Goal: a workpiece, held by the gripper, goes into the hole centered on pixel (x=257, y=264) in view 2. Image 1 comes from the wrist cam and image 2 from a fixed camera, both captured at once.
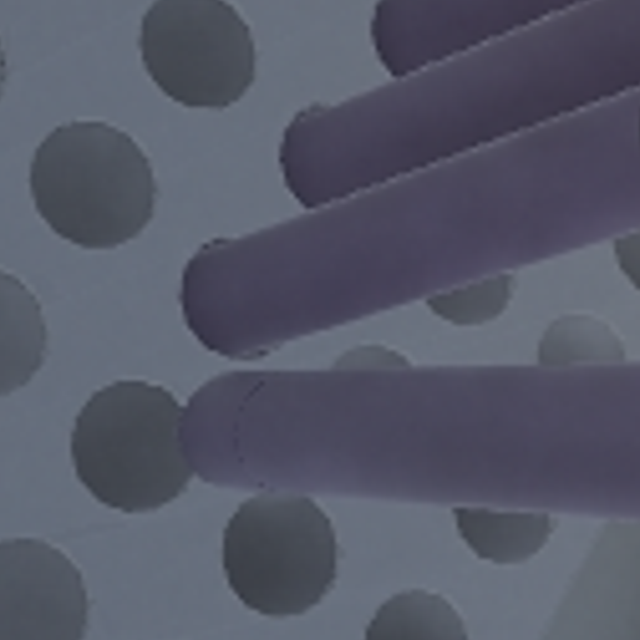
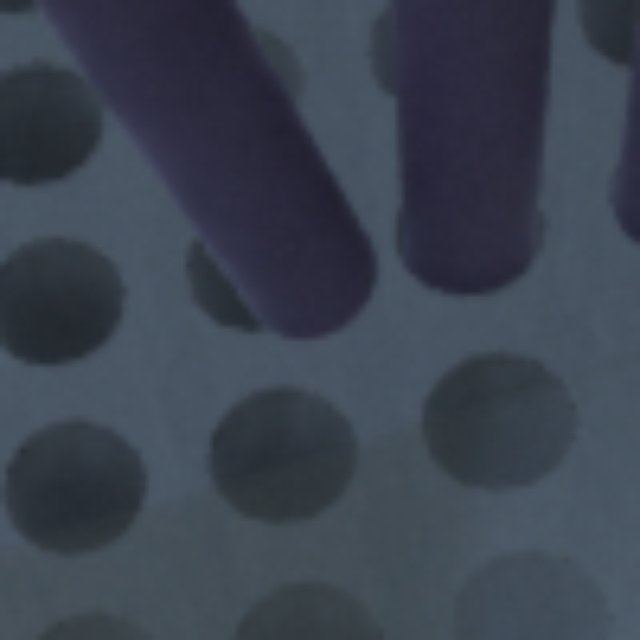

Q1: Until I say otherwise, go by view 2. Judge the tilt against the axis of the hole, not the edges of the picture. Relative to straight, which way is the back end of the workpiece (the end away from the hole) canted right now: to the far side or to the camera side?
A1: Far side

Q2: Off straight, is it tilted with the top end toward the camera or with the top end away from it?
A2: Top away

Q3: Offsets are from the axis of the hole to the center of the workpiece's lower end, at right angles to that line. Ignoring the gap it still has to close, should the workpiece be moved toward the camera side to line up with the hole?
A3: No

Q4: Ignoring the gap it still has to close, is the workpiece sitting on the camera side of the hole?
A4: Yes

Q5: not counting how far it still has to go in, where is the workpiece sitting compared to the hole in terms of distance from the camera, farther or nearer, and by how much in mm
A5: nearer, 4 mm

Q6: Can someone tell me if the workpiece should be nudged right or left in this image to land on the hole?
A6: It should be nudged left.

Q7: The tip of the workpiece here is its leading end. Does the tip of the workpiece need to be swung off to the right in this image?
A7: No.

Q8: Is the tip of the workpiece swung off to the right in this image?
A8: Yes.
